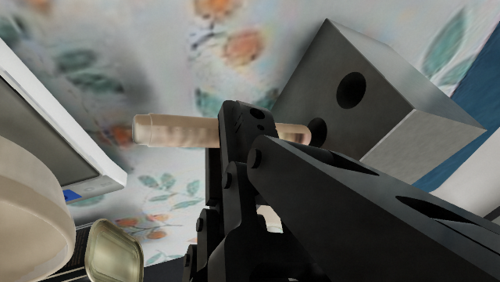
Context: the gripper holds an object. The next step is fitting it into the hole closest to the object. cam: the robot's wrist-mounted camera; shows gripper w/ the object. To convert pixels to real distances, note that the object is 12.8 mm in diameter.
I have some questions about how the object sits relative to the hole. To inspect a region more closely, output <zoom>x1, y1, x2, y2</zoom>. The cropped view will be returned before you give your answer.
<zoom>250, 100, 350, 200</zoom>
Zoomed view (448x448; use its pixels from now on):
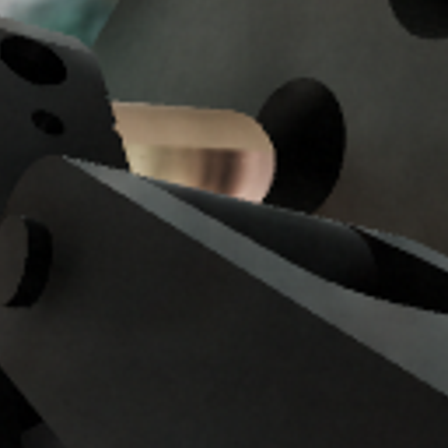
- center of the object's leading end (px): (252, 165)
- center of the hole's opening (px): (293, 150)
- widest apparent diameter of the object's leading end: 86 px
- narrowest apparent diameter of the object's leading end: 61 px
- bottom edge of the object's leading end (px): (247, 208)
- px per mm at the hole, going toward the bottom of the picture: 8.4
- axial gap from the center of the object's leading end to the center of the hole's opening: 2.8 mm
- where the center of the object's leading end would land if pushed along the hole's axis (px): (270, 168)
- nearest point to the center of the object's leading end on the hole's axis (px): (275, 146)
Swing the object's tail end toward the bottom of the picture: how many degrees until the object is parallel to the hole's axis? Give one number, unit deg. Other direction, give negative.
-5
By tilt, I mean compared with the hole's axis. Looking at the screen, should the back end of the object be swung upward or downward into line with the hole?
upward
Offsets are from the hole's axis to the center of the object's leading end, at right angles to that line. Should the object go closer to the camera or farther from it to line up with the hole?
Closer
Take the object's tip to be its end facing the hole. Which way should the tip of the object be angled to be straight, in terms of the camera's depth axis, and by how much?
Toward the camera, 6°
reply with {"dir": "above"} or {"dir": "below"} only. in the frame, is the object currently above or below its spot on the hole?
{"dir": "below"}
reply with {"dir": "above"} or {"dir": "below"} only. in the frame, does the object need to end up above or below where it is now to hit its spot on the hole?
{"dir": "above"}
